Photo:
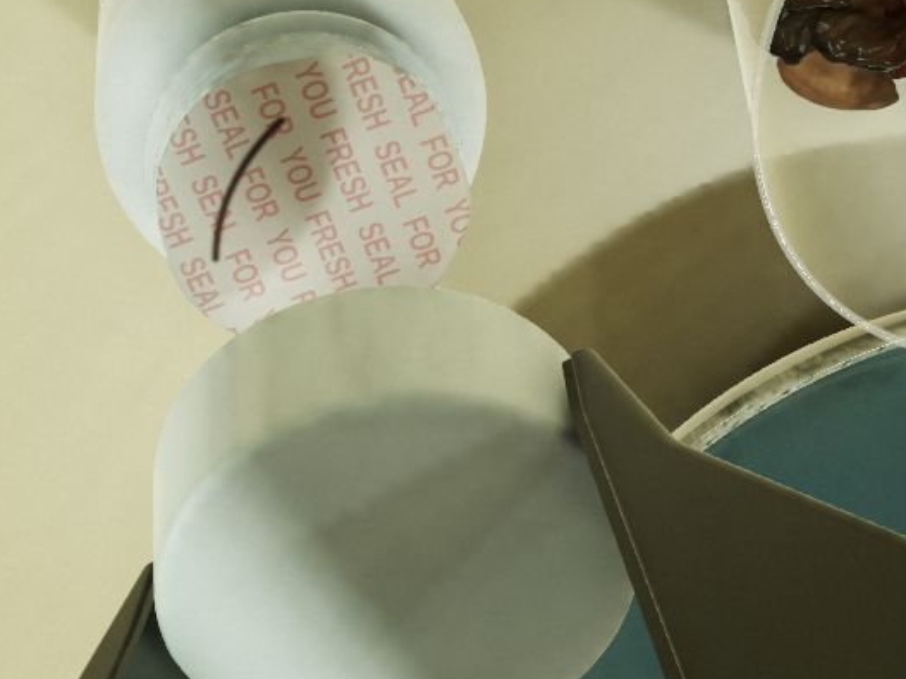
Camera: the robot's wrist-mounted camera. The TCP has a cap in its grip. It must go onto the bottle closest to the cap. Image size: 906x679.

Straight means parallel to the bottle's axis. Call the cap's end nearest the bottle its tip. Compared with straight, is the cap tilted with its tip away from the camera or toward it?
It's tilted with its tip toward the camera.
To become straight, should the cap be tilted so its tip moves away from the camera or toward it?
It should be tilted so its tip moves away from the camera.
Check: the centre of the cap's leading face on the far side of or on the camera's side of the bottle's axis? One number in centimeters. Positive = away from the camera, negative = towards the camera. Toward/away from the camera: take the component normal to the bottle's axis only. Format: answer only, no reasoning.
0.99
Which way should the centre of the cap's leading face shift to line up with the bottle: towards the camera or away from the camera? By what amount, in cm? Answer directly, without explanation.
Towards, 0.99 cm
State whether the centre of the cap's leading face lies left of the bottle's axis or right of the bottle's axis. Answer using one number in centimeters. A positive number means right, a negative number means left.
0.04
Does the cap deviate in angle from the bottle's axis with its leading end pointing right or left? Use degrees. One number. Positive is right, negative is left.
2
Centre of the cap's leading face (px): [382, 474]
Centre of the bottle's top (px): [318, 210]
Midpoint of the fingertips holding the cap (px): [399, 505]
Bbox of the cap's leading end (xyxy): [153, 283, 603, 638]
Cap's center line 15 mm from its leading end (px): [399, 577]
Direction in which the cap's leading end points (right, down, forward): [-0.12, -0.58, 0.80]
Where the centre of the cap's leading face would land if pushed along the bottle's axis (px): [338, 283]
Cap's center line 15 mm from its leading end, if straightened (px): [404, 568]
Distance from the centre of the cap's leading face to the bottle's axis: 0.99 cm
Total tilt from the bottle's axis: 5°
